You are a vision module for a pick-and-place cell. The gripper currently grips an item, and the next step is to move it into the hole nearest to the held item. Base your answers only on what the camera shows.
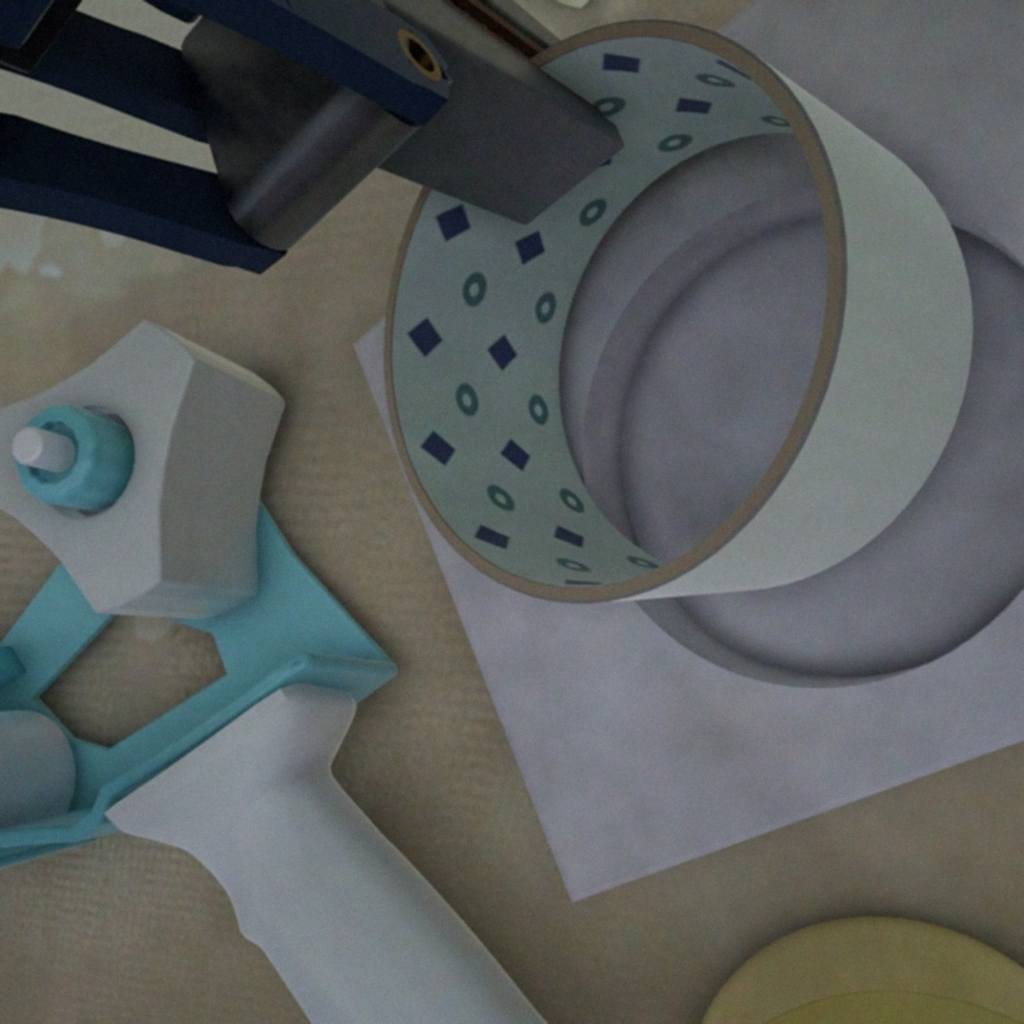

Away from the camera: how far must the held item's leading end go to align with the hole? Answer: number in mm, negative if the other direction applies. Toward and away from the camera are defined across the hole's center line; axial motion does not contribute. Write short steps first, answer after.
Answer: Leading end at (729, 358), hole at (796, 437)
Gap along the axis ≈ 6.4 mm
Pushed straight in, it lands at (743, 363)
Its miss has a component of 73.1 px away from the camera
Scale that way ≈ 5.38 px/mm
Offset = 73.1 / 5.38 = 13.6 mm
Final answer: -13.6

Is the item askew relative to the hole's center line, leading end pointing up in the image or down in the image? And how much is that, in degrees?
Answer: 2° up

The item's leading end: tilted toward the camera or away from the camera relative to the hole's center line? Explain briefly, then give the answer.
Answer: If it were straight, the item would be seen about 25° from end-on
It's seen about 31° from end-on
Its rear end leans 31 - 25 = 6° away from the camera, so its leading end points toward the camera
Final answer: toward
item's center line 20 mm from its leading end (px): (665, 342)
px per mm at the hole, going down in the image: 5.8
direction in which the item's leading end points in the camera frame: [0.67, 0.02, 0.74]
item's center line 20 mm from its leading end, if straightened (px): (678, 340)
